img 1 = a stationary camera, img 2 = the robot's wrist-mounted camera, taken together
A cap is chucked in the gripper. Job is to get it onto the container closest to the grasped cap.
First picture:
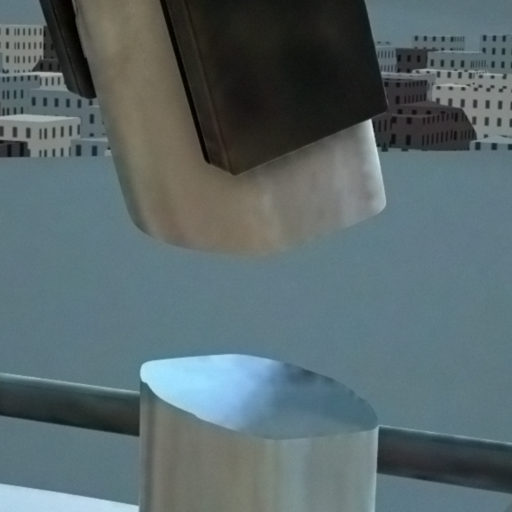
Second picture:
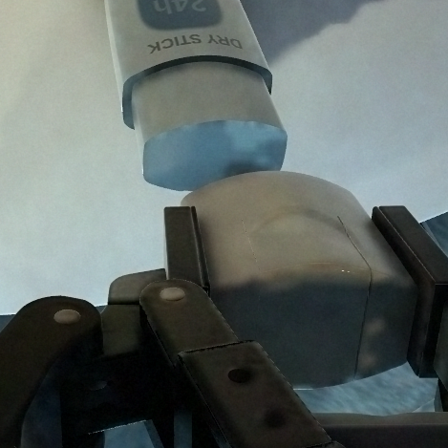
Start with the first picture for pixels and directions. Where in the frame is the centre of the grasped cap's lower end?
(249,197)

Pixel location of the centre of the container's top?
(252,389)

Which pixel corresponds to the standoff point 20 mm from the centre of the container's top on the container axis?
(256,235)

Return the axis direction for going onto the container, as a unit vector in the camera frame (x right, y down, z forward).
[-0.02, 0.99, 0.16]

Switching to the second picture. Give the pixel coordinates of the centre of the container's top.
(215,157)

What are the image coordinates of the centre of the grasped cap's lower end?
(266,225)

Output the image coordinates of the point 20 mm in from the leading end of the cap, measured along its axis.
(282,265)

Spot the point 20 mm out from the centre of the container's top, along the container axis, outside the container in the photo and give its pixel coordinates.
(230,208)

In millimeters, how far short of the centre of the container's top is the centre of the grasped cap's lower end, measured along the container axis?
23.7 mm

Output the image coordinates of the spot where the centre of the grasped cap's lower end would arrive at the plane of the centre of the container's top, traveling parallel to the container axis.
(245,164)

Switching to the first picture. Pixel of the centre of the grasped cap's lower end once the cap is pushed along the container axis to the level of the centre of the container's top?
(244,371)

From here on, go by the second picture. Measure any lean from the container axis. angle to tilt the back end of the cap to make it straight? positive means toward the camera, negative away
-19°

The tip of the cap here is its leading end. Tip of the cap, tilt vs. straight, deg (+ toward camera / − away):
-19°

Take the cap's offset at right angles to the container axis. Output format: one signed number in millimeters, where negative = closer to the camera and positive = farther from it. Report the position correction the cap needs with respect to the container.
-5.9
